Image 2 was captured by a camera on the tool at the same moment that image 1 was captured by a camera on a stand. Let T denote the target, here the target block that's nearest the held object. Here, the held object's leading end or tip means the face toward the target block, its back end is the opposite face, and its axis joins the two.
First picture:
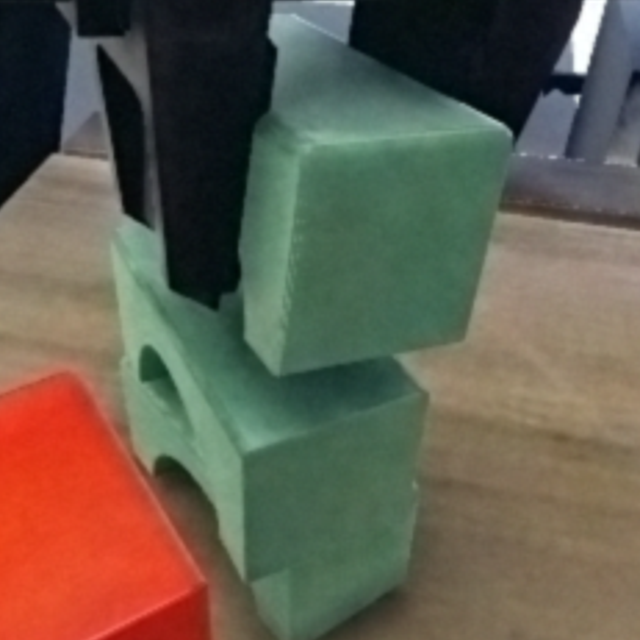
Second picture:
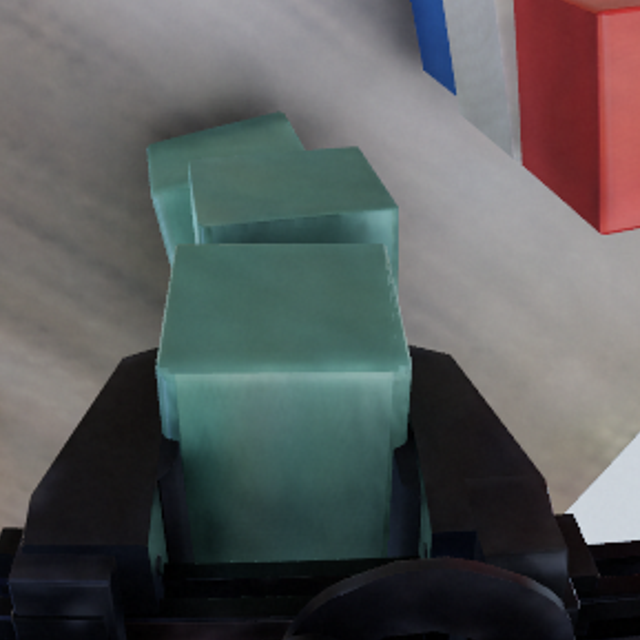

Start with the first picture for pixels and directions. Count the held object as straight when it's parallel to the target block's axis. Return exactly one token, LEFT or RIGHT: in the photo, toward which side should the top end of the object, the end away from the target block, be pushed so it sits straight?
LEFT
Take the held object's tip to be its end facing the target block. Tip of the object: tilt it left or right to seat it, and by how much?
Right by 3.7°
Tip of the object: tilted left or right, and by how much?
Left by 3.7°
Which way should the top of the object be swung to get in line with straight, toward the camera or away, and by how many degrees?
Toward the camera, 7.2°
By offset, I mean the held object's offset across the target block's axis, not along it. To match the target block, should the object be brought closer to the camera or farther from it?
Closer
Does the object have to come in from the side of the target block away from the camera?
Yes
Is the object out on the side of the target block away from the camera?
Yes
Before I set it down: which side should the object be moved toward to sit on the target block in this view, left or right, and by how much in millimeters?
Left, 4.2 millimeters
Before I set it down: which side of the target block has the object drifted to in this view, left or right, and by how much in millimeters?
Right, 4.2 millimeters
